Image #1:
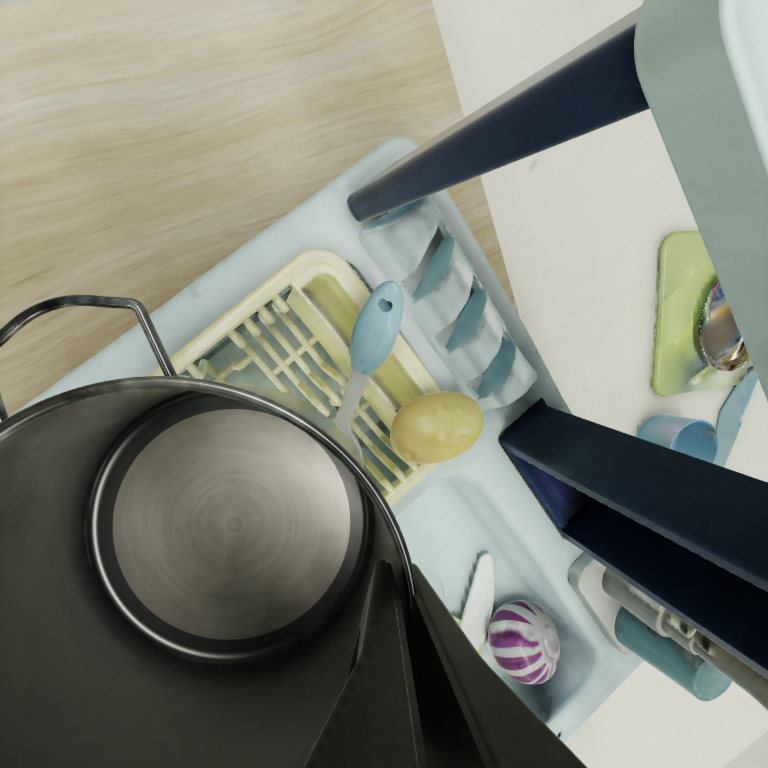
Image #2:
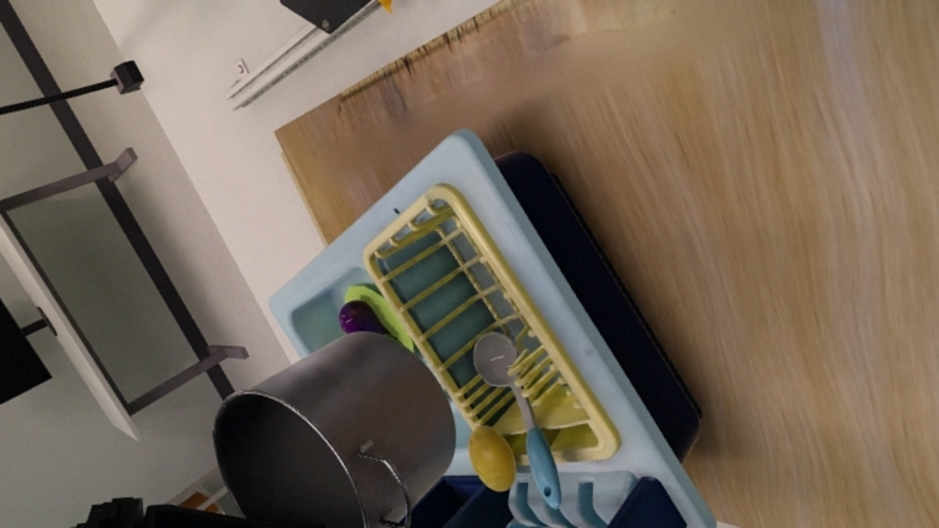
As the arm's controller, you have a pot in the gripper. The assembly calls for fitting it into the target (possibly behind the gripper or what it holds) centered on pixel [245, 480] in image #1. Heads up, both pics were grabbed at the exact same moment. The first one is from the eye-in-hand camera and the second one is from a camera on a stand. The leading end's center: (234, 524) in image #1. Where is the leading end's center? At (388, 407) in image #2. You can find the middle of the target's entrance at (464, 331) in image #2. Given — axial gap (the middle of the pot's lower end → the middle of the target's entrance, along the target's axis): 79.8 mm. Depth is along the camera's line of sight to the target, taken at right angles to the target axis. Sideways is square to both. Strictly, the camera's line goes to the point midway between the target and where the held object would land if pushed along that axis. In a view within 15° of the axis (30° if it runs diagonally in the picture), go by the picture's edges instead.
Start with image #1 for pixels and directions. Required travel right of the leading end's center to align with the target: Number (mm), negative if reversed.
6.3
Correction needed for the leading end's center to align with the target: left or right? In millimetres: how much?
6.3 mm right
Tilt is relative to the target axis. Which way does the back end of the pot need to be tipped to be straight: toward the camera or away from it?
The back end needs to be tipped away from the camera.
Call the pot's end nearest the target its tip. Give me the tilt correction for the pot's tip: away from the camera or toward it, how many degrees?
Toward the camera, 12°
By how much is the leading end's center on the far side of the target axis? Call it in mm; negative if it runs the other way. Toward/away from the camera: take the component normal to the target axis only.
-17.4
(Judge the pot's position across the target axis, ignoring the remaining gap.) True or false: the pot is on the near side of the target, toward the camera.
True
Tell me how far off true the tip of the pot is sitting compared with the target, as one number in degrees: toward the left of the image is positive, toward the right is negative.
-11°
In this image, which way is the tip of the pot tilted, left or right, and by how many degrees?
Right, 11 degrees
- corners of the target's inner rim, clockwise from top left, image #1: (6, 512), (292, 280), (432, 456), (202, 664)
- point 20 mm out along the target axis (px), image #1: (248, 497)
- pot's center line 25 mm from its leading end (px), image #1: (217, 550)
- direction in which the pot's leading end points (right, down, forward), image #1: [-0.10, -0.01, 0.99]
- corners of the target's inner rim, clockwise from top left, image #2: (363, 259), (441, 192), (592, 422), (482, 438)
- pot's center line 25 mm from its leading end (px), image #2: (356, 432)
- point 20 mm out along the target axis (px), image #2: (443, 348)
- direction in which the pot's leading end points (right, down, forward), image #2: [0.52, -0.30, 0.80]
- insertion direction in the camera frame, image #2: [0.66, -0.45, 0.61]
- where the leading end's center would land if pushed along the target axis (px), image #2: (483, 330)
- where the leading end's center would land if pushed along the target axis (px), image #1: (227, 448)
